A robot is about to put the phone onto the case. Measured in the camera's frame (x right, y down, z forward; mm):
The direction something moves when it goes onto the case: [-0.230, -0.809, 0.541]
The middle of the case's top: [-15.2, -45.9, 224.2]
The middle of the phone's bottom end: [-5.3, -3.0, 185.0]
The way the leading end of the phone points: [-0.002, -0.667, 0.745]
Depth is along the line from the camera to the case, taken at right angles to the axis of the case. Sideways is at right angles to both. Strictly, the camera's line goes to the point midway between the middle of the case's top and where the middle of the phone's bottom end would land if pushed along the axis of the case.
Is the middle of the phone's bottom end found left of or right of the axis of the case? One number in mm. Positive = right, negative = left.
-2

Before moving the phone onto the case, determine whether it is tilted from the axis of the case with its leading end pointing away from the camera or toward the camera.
Away

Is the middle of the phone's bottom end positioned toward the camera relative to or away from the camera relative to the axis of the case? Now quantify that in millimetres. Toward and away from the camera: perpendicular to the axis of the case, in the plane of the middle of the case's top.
Toward, 9 mm

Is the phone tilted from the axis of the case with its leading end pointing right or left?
Right
